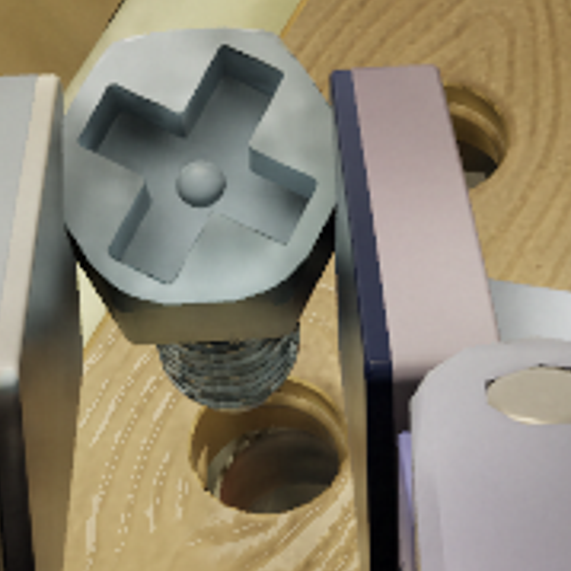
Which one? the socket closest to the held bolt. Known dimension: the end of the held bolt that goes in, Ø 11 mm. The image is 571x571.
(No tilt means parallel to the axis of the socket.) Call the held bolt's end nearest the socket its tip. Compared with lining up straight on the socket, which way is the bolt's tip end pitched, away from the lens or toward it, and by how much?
Away from the lens, 18°

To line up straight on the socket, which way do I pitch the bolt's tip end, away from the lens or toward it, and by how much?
Toward the lens, 18°

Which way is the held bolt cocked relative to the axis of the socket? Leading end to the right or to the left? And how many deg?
0°

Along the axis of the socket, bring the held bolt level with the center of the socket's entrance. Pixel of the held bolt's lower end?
(247, 445)

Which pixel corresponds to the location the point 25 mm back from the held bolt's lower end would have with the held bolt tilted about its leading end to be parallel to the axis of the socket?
(201, 185)

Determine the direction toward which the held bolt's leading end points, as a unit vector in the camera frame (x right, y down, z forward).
[0.06, 0.38, 0.92]

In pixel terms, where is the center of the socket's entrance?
(267, 442)

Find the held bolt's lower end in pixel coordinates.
(233, 365)

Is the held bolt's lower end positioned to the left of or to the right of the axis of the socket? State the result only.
Left

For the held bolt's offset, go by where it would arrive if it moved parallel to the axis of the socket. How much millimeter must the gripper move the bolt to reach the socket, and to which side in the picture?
1.8 mm to the right

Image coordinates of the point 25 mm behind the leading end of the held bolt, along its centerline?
(218, 280)
